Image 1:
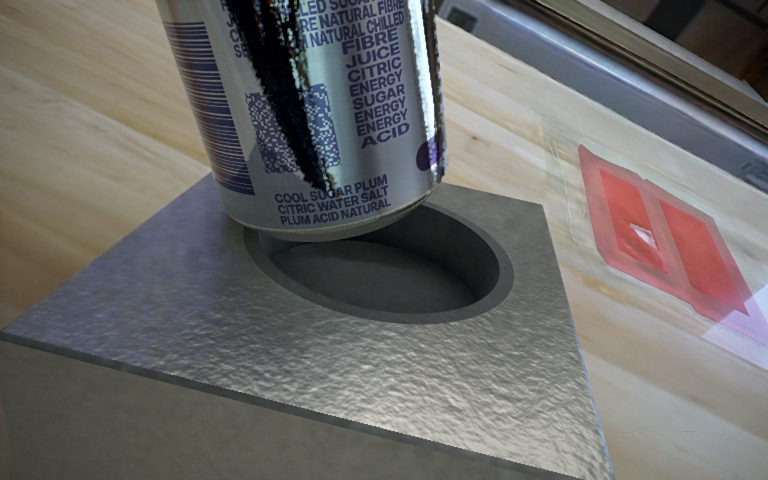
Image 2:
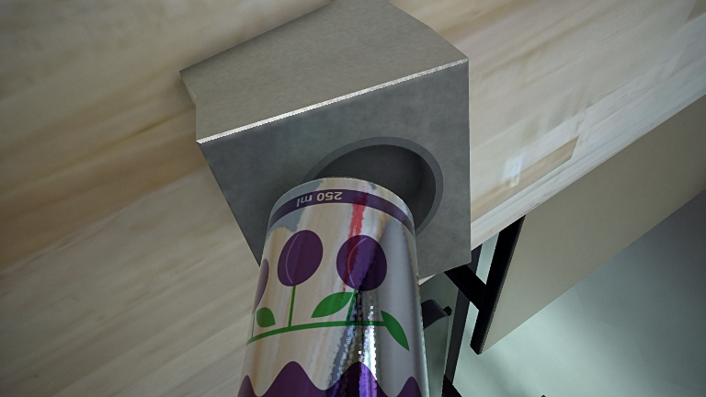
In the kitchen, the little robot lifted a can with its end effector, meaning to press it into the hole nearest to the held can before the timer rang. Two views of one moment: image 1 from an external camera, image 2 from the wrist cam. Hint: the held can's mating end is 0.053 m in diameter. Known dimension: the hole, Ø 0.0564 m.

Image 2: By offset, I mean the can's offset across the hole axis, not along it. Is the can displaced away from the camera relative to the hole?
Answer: No
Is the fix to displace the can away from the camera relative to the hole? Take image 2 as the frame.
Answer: Yes
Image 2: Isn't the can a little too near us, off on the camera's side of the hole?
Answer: Yes
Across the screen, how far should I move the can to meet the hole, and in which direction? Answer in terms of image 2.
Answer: 11.7 mm to the right
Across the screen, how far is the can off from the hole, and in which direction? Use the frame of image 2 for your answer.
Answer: 11.7 mm to the left
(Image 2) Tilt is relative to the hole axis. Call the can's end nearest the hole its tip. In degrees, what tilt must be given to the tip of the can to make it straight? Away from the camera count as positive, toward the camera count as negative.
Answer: +4°
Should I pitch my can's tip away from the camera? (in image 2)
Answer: Yes.
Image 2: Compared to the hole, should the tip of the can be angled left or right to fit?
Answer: Left.
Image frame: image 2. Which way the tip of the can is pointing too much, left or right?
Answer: It points too much to the right.
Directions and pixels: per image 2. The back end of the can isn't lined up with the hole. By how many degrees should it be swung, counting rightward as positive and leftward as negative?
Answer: +18°
